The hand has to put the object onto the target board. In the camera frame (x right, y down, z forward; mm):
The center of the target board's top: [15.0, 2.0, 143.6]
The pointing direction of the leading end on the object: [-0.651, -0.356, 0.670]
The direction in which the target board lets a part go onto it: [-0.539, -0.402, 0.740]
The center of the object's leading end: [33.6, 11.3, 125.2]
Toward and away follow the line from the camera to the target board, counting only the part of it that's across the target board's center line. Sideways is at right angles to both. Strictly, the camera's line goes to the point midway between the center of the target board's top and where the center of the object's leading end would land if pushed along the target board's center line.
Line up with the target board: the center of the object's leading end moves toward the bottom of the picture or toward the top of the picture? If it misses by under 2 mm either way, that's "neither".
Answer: down
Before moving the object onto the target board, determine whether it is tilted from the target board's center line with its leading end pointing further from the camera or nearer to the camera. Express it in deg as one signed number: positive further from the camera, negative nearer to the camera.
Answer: -6
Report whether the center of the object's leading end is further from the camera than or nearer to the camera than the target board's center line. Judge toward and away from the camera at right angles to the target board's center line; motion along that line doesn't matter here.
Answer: further
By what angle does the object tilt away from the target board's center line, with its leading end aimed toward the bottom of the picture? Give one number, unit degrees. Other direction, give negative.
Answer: +6
